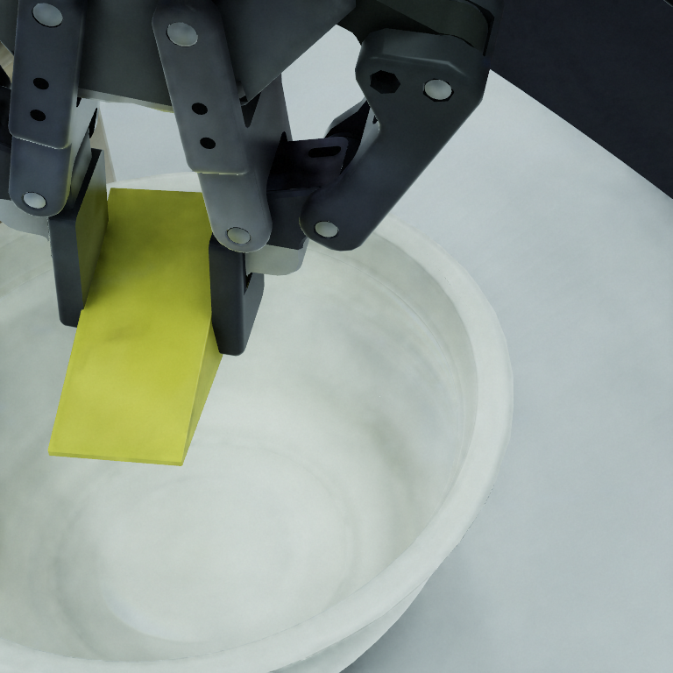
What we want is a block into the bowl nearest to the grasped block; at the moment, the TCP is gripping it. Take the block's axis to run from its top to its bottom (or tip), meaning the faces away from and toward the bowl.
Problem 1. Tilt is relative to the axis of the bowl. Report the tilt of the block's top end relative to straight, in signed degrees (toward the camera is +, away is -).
-5°
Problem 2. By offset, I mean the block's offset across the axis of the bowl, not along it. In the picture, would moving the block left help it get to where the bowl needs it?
No
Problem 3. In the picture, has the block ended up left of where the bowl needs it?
Yes
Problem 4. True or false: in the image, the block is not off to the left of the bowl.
False
